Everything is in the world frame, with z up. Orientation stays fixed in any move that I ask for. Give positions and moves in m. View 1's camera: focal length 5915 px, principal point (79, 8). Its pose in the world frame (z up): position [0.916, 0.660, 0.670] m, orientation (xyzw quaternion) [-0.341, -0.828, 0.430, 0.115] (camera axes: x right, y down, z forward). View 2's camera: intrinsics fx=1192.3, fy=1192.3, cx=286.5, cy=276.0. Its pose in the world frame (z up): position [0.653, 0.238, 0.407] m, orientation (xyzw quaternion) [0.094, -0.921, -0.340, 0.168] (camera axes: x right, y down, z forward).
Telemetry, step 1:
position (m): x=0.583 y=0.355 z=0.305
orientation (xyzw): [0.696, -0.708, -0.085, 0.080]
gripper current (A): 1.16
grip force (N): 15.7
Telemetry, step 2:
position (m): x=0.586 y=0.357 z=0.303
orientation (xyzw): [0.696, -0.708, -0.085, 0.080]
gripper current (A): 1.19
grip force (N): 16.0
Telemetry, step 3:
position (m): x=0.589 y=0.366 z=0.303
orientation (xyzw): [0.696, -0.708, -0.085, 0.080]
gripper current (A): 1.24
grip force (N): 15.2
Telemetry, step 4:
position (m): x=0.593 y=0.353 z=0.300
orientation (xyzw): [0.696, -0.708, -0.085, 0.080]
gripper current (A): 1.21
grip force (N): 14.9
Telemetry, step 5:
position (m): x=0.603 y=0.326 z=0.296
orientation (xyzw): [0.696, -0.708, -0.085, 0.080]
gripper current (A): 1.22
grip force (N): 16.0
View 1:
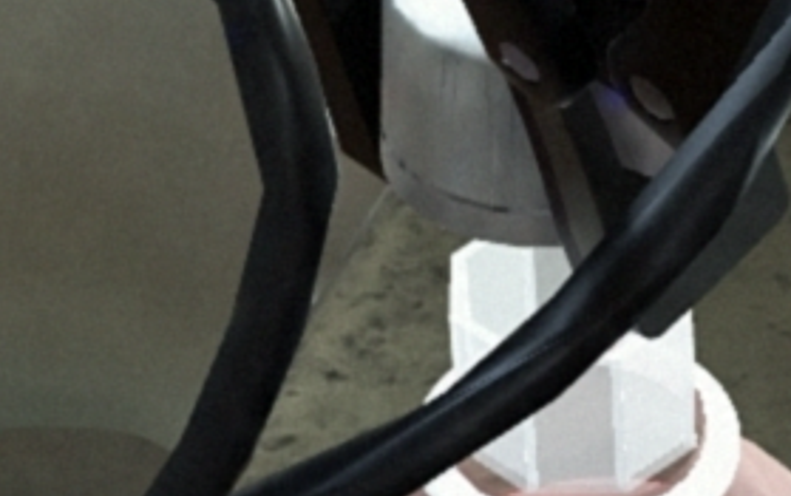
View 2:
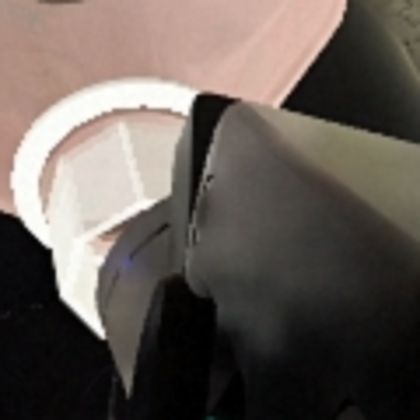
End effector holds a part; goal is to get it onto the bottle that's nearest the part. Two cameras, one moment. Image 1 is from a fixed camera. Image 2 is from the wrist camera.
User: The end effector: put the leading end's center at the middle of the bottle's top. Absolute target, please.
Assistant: x=0.608 y=0.334 z=0.287
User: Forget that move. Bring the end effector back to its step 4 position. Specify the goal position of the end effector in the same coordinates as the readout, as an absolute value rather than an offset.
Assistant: x=0.593 y=0.353 z=0.300
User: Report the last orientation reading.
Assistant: [0.696, -0.708, -0.085, 0.080]
